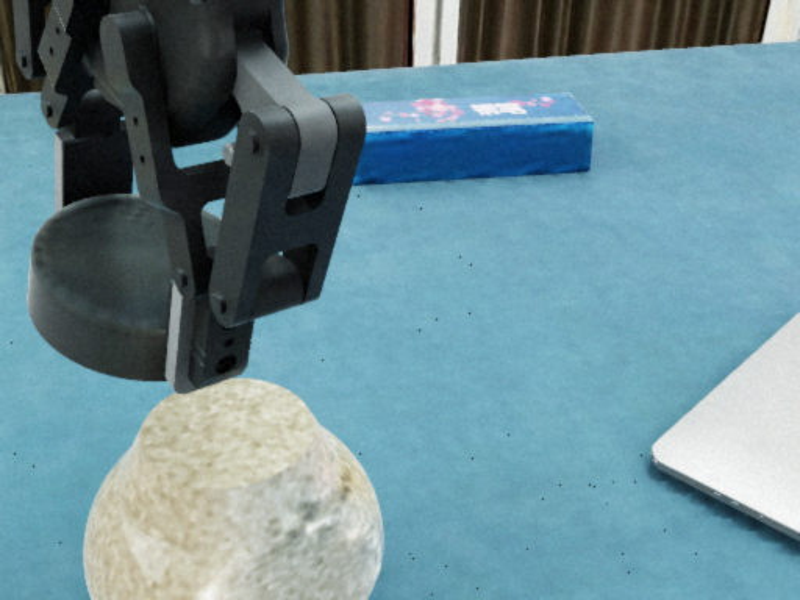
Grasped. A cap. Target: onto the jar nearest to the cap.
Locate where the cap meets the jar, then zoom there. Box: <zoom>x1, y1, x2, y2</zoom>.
<zoom>0, 120, 480, 600</zoom>
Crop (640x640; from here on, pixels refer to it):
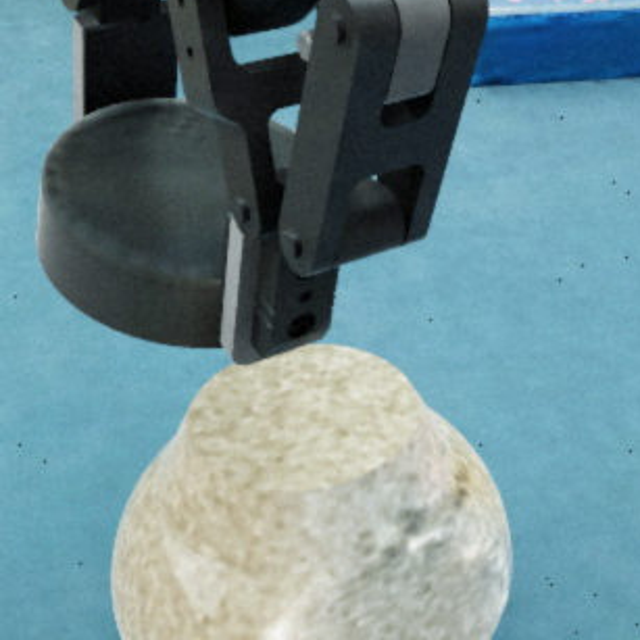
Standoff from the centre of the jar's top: 41.1 mm
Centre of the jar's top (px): (303, 412)
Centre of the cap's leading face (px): (190, 248)

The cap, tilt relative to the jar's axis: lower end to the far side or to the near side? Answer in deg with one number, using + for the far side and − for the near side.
8

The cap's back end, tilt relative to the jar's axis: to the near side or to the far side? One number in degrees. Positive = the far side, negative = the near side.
-8

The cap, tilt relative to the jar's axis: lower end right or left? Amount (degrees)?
Left, 13°

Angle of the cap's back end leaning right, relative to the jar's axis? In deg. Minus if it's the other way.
13
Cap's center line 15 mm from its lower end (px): (198, 195)
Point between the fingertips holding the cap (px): (193, 236)
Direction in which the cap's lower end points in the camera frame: [-0.26, 0.77, 0.58]

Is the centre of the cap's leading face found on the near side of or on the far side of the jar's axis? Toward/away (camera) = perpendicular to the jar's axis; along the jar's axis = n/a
Far side

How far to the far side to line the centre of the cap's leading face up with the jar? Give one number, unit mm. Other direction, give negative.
-12.1
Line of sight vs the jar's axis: 51°
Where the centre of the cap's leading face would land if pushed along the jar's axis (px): (208, 391)
